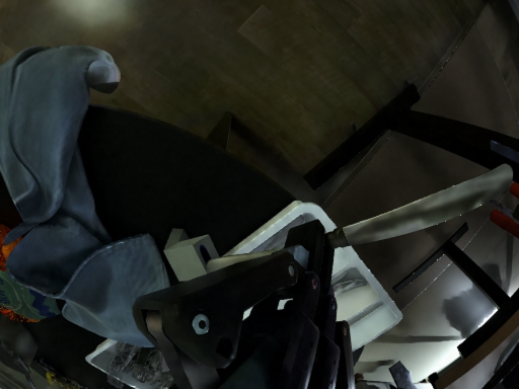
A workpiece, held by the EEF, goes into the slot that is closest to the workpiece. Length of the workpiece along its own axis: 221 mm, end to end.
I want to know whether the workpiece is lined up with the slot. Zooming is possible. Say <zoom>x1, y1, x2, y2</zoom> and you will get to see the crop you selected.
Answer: <zoom>160, 230, 270, 340</zoom>
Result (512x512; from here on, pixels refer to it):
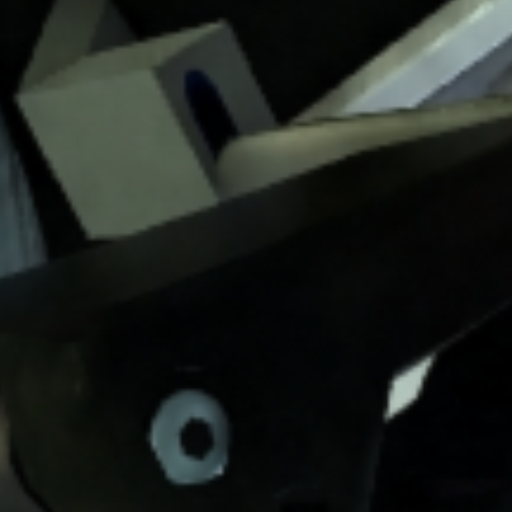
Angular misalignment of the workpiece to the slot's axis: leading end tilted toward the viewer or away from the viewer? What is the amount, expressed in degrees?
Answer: toward, 2°
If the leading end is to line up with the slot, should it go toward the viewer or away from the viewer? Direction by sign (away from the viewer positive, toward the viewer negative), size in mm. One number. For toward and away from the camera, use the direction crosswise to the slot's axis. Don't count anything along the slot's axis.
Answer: 5
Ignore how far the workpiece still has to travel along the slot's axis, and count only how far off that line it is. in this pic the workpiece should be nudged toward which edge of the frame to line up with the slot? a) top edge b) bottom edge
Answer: a
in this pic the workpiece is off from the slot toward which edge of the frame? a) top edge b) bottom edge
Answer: b
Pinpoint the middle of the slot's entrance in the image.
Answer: (221, 134)
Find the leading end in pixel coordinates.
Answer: (228, 195)
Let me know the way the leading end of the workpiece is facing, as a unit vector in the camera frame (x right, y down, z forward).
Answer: [-0.77, 0.34, 0.54]
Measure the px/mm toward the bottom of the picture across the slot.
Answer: 5.3
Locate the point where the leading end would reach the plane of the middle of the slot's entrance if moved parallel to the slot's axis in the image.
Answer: (209, 196)
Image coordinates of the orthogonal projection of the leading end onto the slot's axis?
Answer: (239, 131)
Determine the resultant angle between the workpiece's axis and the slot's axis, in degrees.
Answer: 5°
